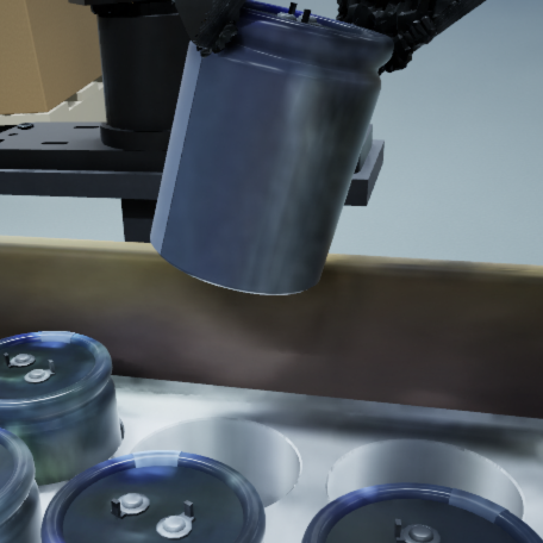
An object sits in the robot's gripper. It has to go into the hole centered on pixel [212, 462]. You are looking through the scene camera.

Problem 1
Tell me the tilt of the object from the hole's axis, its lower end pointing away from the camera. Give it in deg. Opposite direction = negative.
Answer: 0
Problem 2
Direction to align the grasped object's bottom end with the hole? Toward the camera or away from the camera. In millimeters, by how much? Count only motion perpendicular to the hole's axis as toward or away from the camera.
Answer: Toward, 16.8 mm
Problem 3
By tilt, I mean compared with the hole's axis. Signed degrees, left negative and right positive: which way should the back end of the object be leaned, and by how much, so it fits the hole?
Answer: -15°
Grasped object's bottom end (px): [234, 259]
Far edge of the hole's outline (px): [212, 417]
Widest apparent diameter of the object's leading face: 174 px
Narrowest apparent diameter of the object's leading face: 59 px
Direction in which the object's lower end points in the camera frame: [-0.20, 0.85, 0.48]
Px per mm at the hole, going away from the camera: 2.5
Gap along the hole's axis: 42.4 mm
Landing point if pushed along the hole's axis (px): [238, 423]
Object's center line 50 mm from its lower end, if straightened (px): [228, 9]
